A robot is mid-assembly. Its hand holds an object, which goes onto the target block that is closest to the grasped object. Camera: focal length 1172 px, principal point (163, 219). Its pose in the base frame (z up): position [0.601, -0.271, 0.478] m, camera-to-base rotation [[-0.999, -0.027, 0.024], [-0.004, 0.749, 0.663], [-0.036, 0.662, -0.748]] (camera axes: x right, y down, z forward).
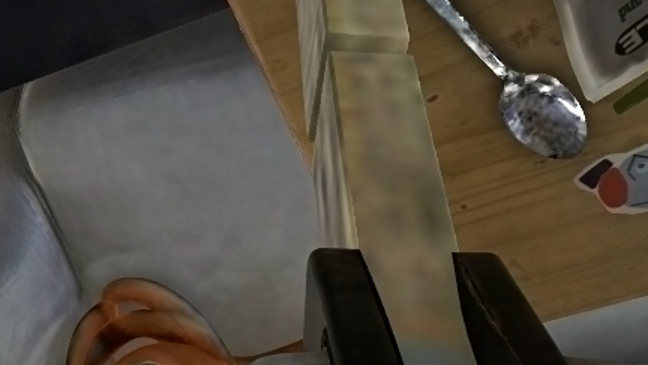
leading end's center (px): (360, 110)
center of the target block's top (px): (356, 92)
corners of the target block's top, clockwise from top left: (325, 31), (411, 36), (386, 149), (306, 144)
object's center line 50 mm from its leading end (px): (391, 303)
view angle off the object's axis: 35°
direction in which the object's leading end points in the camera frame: [0.04, -0.64, 0.76]
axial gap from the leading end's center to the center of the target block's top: 3 mm
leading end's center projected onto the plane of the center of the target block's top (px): (358, 100)
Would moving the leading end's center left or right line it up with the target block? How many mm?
0 mm
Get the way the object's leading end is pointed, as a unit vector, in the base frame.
[0.00, 0.03, -1.00]
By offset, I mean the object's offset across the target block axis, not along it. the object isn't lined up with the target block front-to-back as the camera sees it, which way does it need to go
forward, toward the camera
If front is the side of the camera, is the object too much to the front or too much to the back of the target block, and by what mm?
Too much to the back, 2 mm.
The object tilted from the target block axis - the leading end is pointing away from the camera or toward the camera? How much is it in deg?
away, 1°
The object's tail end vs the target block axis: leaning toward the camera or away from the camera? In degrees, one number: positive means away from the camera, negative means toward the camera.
-1
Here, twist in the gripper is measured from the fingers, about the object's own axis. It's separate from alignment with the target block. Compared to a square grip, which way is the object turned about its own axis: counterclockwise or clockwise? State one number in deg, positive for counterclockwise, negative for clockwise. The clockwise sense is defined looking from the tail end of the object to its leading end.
0
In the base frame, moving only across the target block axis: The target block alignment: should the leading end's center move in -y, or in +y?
-y
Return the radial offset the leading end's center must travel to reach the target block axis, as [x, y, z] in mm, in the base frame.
[0.6, -1.6, 0.0]
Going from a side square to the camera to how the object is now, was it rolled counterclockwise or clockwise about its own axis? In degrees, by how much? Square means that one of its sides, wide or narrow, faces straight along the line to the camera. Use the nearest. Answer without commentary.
clockwise, 15°
